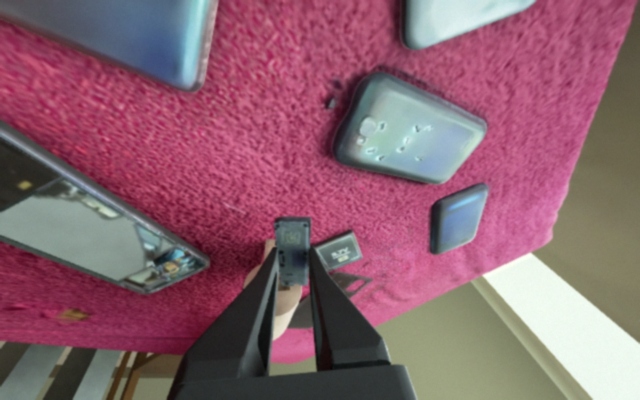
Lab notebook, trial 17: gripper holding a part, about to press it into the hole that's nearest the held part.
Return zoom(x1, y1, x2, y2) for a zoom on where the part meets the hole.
zoom(250, 200, 370, 320)
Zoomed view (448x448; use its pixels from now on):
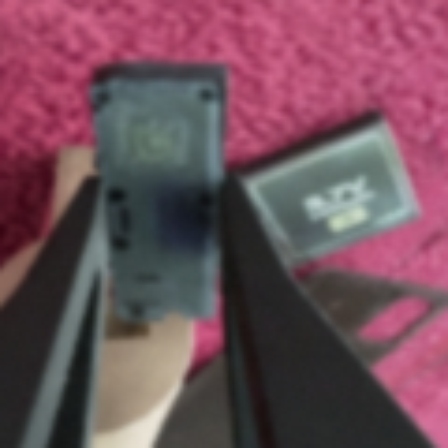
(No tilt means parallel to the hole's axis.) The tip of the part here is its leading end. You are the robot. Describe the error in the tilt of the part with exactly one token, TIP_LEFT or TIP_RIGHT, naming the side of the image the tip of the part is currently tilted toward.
TIP_RIGHT
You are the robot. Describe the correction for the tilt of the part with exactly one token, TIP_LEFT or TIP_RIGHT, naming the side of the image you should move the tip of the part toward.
TIP_LEFT
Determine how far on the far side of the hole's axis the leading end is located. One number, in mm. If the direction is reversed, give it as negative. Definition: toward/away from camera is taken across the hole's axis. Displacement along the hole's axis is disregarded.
3
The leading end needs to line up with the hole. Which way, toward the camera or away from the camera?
Toward
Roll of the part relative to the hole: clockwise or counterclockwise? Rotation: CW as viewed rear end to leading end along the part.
Clockwise
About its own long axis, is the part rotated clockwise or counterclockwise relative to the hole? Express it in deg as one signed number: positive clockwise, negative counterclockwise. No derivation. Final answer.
13.6
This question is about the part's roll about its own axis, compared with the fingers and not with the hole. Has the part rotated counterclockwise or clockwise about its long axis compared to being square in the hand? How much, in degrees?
Clockwise, 5.0°
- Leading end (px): [166, 313]
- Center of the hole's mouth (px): [88, 323]
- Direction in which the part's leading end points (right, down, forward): [-0.05, 0.82, 0.58]
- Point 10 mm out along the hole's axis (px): [96, 296]
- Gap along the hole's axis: 7 mm
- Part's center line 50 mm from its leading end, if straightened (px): [230, 154]
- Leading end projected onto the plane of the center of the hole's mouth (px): [158, 332]
